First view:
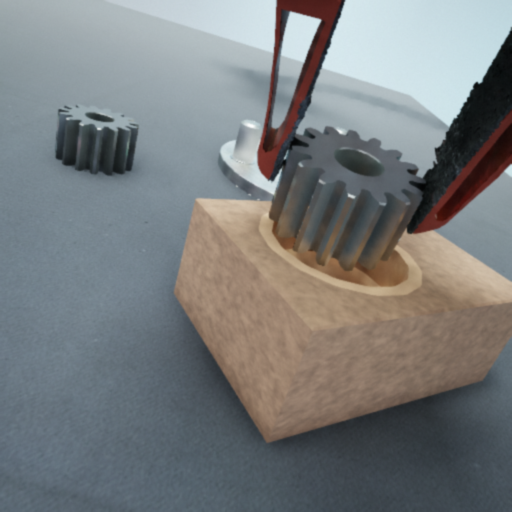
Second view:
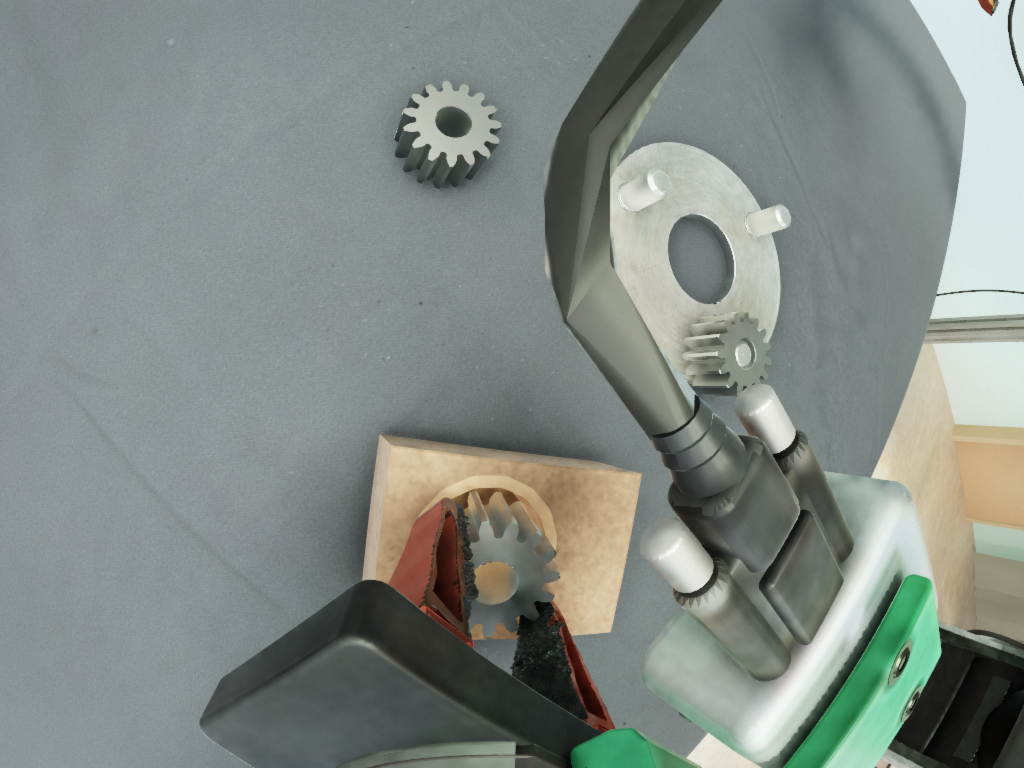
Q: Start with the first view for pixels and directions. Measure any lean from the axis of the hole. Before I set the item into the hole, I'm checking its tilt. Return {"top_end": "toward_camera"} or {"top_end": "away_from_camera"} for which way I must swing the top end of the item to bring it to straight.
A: {"top_end": "away_from_camera"}

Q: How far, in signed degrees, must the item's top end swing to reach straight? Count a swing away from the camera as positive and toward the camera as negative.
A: +12°

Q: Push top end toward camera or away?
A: away

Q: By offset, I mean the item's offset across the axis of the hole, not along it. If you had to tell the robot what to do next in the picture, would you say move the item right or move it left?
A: I'd say move it right.

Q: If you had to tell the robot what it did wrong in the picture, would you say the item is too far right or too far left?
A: I'd say it's too far left.

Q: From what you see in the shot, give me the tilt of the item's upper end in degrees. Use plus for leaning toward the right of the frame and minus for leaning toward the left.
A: 2°

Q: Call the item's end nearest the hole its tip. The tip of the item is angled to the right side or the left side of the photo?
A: It is angled to the left side.
